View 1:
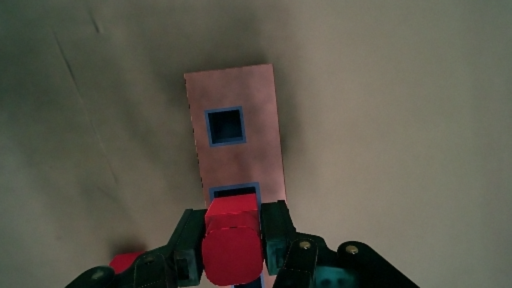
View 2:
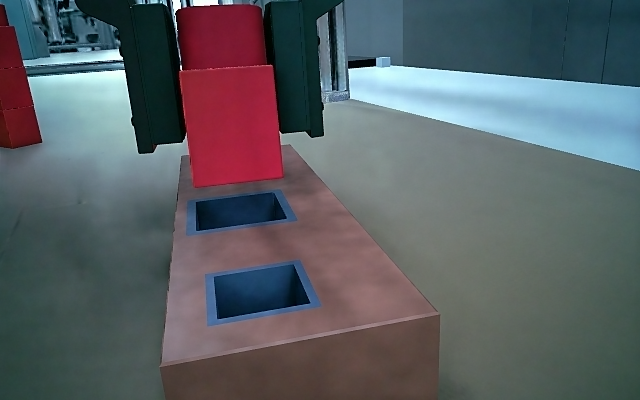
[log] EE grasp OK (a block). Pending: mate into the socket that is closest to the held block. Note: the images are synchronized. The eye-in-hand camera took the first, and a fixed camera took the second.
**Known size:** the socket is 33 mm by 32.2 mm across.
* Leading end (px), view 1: (237, 217)
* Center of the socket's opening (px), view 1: (237, 208)
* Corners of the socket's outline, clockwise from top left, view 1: (213, 191), (255, 186), (259, 225), (219, 230)
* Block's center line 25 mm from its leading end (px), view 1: (235, 230)
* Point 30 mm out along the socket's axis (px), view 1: (235, 228)
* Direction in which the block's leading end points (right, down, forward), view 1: [-0.03, -0.04, 1.00]
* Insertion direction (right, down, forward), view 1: [-0.04, -0.18, 0.98]
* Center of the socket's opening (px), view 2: (238, 209)
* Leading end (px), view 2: (236, 177)
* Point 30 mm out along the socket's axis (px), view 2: (229, 132)
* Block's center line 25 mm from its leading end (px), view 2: (229, 109)
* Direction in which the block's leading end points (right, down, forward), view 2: [0.08, 0.98, 0.19]
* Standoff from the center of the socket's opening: 13.1 mm
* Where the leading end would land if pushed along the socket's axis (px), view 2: (240, 209)
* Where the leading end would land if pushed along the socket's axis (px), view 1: (238, 209)

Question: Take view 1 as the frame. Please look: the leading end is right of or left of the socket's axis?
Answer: Right

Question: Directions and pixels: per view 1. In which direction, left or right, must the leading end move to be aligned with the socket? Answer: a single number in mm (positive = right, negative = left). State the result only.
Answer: -0.8

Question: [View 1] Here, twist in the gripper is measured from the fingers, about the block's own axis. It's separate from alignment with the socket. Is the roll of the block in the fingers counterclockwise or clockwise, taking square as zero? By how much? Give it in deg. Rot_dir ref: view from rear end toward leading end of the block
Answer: 1° counterclockwise

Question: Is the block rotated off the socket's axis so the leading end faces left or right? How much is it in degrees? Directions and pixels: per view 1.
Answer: 1° right

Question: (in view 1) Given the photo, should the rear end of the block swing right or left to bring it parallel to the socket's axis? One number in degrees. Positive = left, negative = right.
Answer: -1

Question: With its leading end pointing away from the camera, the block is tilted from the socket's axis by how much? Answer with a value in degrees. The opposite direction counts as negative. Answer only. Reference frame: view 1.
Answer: 8
